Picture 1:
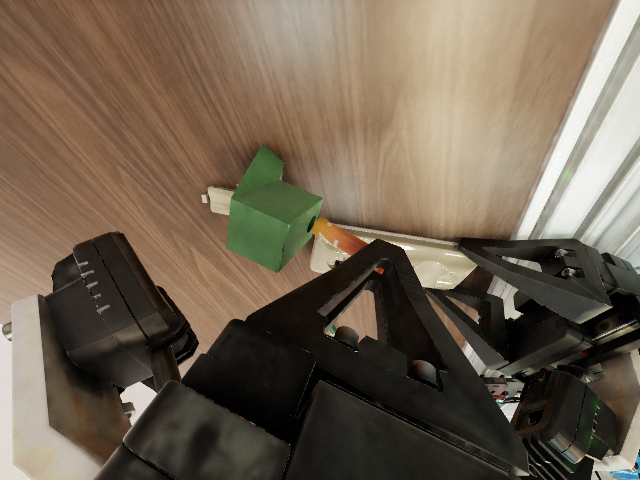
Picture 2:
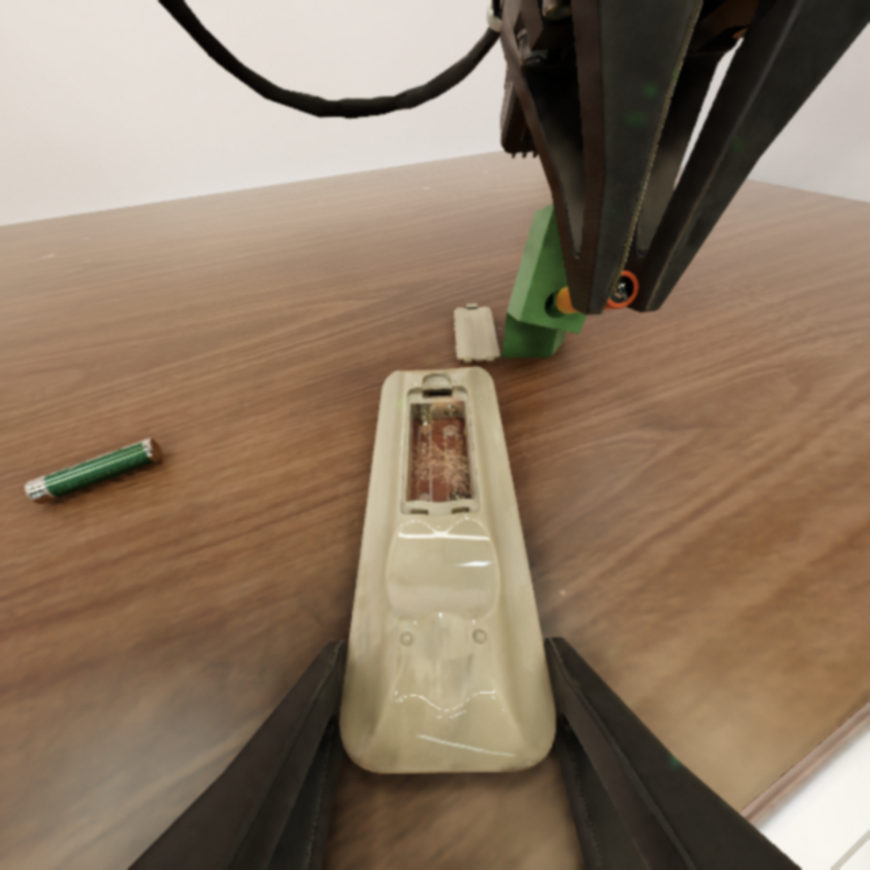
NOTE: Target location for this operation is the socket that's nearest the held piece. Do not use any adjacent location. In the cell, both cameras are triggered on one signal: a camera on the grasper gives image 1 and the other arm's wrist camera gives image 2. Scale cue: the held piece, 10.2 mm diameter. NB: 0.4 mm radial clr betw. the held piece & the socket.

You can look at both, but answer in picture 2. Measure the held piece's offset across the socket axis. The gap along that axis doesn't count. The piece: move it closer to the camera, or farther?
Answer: Closer

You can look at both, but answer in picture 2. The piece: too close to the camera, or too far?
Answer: Too far

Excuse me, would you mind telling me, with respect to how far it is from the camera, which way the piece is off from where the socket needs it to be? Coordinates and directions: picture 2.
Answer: Too far from the camera

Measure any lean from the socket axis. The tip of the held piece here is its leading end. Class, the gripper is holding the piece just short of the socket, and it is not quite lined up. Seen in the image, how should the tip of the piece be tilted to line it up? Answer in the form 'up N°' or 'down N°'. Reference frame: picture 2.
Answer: up 9°

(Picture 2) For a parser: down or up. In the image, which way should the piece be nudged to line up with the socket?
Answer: down

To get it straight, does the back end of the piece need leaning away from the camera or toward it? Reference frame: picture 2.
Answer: Away from the camera

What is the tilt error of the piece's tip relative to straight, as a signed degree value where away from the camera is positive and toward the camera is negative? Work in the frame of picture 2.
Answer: +3°

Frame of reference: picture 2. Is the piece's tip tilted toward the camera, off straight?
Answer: No.
